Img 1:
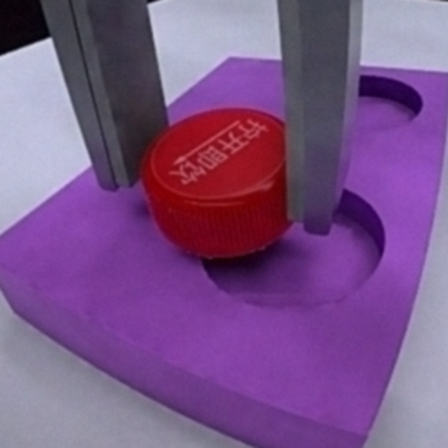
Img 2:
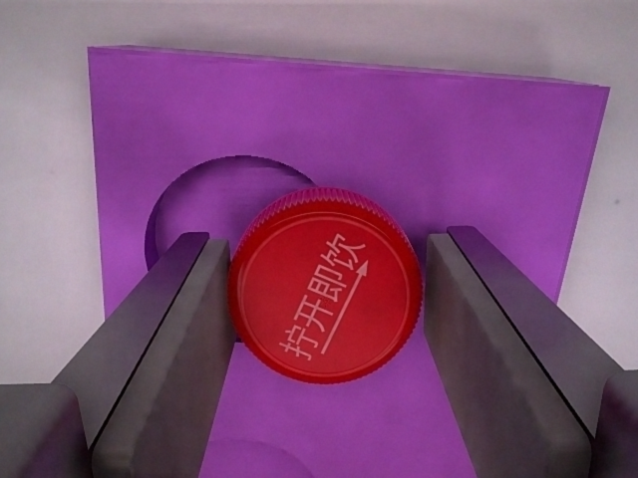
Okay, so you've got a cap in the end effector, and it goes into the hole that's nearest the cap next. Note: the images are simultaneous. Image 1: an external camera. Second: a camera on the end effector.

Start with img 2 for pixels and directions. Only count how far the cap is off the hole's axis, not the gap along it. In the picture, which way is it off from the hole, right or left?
right

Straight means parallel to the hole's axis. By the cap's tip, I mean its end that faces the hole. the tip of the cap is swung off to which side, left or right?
right

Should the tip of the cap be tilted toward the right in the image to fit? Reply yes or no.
no

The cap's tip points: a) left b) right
b

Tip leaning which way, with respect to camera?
Away from the camera.

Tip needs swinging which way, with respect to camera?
Toward the camera.

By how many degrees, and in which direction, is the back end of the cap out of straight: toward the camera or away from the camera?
6°, toward the camera
